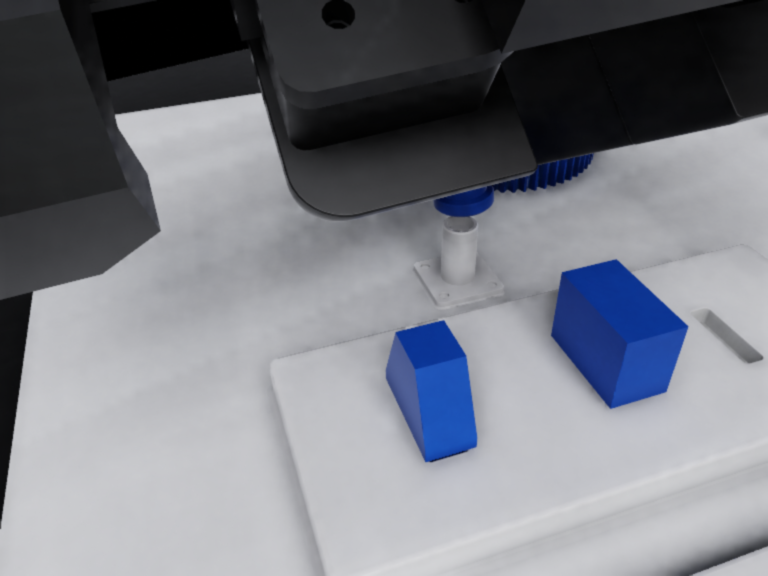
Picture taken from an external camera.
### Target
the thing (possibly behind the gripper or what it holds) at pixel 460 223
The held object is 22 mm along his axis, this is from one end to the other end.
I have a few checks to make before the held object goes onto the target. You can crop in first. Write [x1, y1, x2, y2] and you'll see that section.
[400, 160, 500, 260]
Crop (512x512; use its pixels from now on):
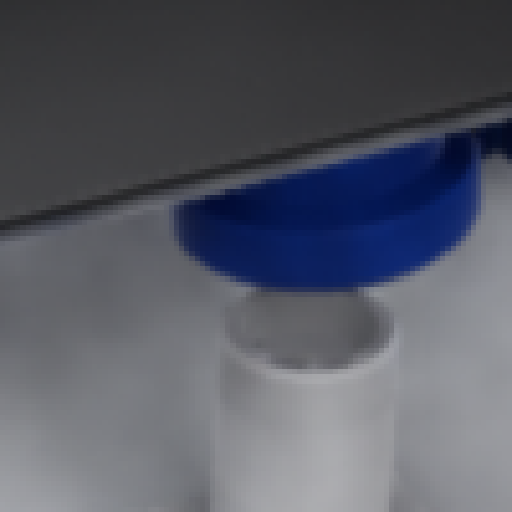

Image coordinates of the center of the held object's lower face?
(325, 215)

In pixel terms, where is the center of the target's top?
(309, 324)

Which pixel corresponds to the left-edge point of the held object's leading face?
(171, 222)

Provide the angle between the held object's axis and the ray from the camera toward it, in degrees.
59

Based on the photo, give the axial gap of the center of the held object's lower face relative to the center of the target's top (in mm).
2.8

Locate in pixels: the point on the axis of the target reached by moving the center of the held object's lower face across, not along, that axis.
(311, 271)

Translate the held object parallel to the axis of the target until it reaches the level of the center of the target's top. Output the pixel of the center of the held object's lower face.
(322, 268)

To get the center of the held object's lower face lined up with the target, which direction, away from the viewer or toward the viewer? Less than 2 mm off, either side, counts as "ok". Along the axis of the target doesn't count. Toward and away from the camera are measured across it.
Toward

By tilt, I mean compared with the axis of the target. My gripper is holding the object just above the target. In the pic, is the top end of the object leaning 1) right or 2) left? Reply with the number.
2

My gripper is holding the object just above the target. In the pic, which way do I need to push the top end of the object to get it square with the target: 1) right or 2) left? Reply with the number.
1
